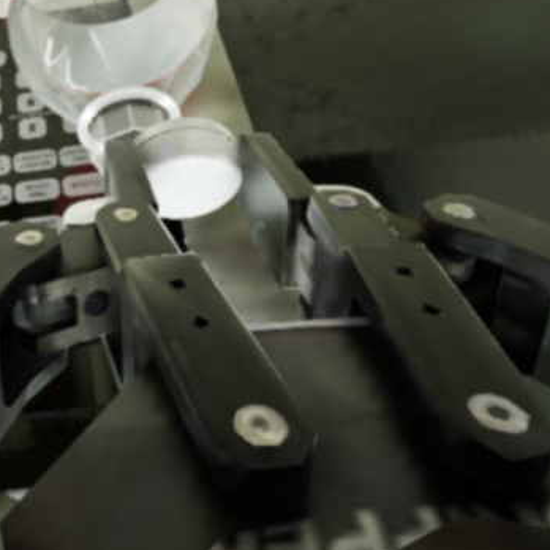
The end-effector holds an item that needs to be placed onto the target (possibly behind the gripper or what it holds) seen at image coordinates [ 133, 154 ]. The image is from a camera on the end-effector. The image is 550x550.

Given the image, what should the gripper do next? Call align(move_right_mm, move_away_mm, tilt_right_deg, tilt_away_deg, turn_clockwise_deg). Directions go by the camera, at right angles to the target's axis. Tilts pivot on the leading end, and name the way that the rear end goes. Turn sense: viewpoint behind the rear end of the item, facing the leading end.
align(-11.7, 3.1, 1, 1, 0)
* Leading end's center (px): (179,152)
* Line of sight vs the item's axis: 52.5°
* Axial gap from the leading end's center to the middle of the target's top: 4.7 mm
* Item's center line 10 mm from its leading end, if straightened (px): (187,184)
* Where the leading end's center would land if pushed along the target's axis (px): (175,138)
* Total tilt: 1.2°
